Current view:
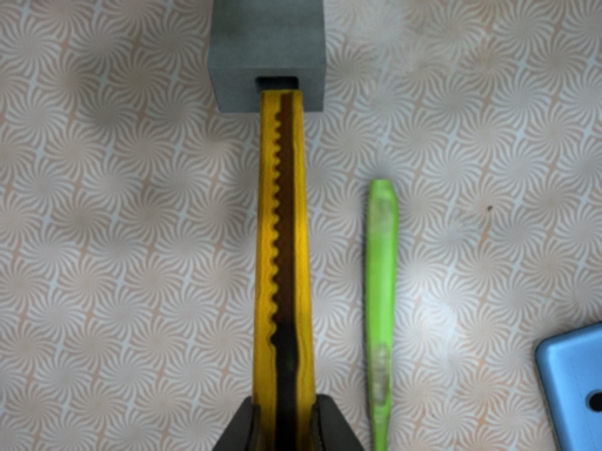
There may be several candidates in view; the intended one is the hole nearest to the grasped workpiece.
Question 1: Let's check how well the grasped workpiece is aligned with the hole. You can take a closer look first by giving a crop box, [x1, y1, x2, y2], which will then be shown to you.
[160, 20, 350, 210]
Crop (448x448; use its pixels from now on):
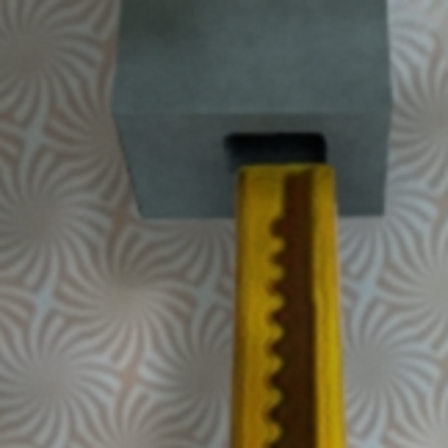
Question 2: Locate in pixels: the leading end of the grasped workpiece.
(286, 181)
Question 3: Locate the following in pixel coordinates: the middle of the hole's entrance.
(275, 154)
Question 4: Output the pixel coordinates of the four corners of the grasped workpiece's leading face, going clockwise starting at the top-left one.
(235, 160), (334, 159), (334, 201), (240, 203)
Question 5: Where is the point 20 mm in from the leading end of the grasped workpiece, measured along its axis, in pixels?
(287, 286)
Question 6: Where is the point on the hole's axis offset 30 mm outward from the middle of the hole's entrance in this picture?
(274, 333)
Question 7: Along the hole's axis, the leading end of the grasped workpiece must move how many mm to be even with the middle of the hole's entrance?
3.0 mm
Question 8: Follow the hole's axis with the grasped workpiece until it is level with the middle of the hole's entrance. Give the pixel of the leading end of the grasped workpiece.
(286, 165)
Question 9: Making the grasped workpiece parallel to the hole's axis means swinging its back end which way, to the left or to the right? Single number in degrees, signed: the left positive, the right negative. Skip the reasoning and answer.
0
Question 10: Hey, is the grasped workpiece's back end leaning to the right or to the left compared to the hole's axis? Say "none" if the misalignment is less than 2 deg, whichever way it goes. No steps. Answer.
none
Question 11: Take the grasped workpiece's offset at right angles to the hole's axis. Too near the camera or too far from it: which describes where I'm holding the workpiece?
Too far from it.
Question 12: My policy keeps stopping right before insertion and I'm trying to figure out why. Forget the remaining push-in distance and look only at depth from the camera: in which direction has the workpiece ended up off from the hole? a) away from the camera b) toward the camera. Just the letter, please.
a
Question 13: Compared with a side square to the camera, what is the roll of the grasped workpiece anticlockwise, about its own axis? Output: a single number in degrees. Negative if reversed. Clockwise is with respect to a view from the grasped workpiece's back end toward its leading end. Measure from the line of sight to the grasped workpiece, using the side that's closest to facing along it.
2
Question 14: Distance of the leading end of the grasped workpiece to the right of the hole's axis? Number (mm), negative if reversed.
1.6
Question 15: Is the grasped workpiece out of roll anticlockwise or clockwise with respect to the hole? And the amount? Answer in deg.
0 deg
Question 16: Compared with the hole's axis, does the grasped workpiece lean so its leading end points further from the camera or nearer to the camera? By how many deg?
7 deg further
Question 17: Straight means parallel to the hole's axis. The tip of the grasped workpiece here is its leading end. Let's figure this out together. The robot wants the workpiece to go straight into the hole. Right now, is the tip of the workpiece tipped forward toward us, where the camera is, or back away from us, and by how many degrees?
Back away from us, 7 degrees.
